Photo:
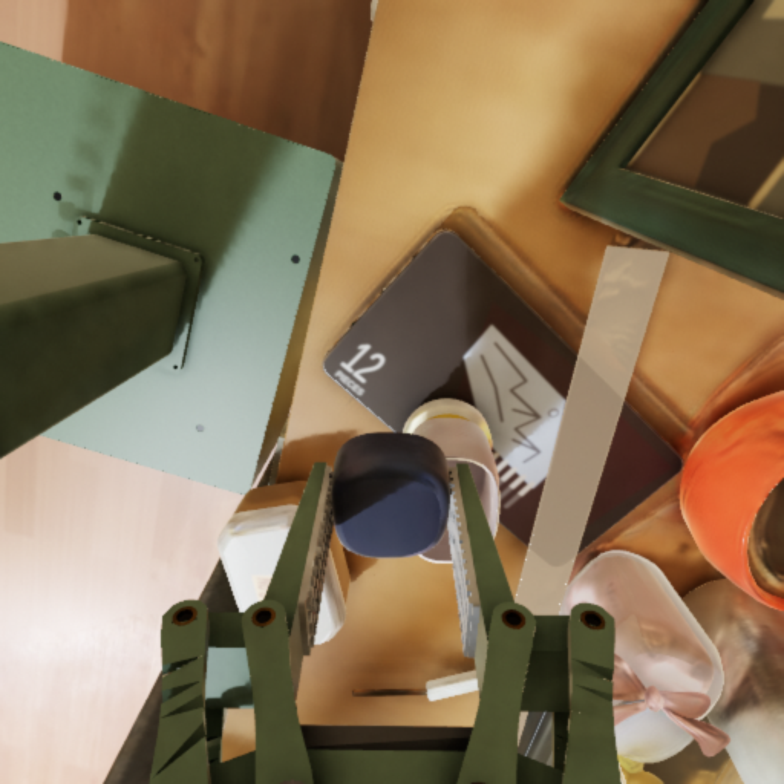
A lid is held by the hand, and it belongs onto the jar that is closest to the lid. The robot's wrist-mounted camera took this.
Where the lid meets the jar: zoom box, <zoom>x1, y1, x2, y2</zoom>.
<zoom>190, 340, 530, 680</zoom>
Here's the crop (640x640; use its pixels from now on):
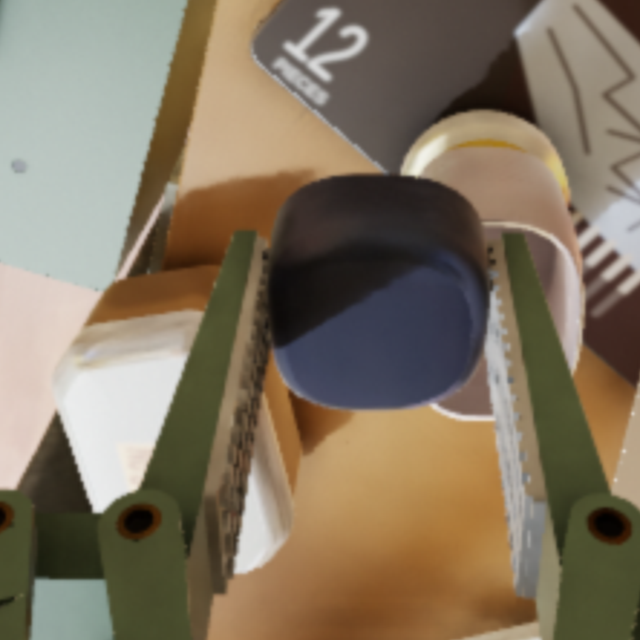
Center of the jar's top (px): (497, 323)
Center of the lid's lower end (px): (379, 269)
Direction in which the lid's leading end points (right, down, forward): [-0.01, -0.68, 0.73]
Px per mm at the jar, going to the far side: 3.7
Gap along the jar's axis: 17.7 mm
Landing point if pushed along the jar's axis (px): (382, 231)
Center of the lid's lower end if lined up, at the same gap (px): (503, 367)
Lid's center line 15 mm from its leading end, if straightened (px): (376, 306)
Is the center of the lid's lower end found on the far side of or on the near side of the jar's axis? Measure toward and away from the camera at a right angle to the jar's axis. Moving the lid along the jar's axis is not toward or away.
Near side
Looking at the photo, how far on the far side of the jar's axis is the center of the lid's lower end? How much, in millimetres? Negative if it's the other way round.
-25.2
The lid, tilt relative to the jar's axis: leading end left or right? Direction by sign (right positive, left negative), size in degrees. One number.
-1
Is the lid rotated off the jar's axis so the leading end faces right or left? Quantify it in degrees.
Left, 1°
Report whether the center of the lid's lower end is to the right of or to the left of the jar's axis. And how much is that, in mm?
Left, 25.7 mm
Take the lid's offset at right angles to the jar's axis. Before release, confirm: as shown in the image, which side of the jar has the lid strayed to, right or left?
Left
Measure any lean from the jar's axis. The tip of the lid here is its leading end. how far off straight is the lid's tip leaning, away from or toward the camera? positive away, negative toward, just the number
-24°
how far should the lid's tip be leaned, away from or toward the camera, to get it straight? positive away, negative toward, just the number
+24°
